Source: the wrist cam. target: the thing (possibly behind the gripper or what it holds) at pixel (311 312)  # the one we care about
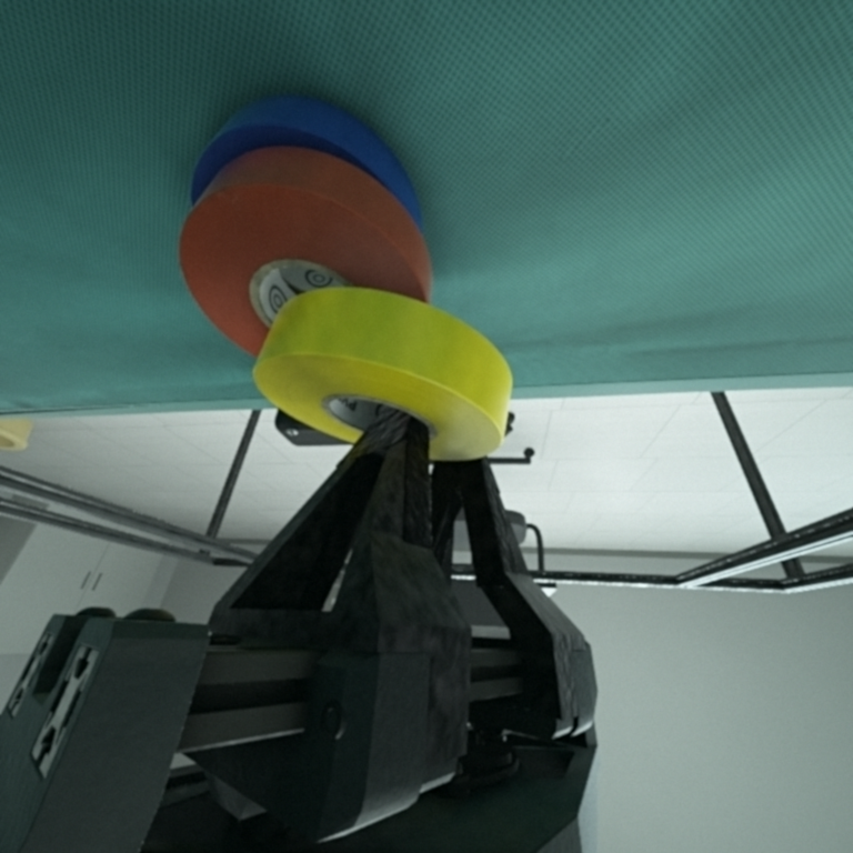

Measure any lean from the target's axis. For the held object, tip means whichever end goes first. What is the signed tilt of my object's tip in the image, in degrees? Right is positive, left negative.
5°
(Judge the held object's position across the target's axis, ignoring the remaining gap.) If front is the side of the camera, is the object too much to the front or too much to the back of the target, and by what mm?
Too much to the back, 3.1 mm.
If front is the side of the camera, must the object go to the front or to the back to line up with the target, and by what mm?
To the front, 3.1 mm.
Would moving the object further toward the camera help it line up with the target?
Yes
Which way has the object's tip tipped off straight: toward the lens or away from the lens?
Toward the lens, by 13°.
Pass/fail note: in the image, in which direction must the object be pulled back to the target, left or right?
Left
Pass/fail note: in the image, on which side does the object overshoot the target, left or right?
Right
